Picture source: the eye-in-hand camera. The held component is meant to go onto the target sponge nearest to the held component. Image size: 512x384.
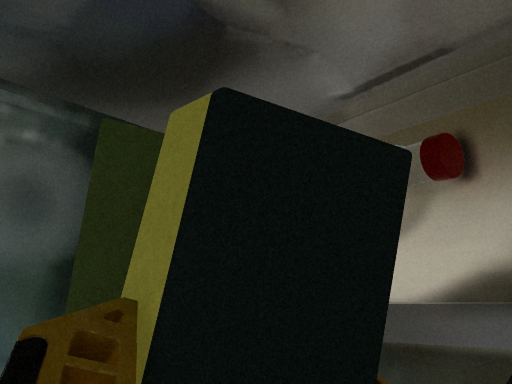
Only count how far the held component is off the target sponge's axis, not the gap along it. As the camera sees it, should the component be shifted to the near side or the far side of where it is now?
the near side

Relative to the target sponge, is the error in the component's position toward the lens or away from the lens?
Away from the lens

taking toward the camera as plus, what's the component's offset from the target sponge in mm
-5.3 mm

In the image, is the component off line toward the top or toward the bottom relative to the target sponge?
Toward the bottom

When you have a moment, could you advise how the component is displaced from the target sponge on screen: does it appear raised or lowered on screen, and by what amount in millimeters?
Lowered, 9.6 mm

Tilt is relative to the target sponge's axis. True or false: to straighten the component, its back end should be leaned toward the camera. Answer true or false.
false

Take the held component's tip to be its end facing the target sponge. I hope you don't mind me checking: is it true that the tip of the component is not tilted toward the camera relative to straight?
Yes

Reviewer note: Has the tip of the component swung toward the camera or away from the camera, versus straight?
The tip has swung 10° away from the camera.
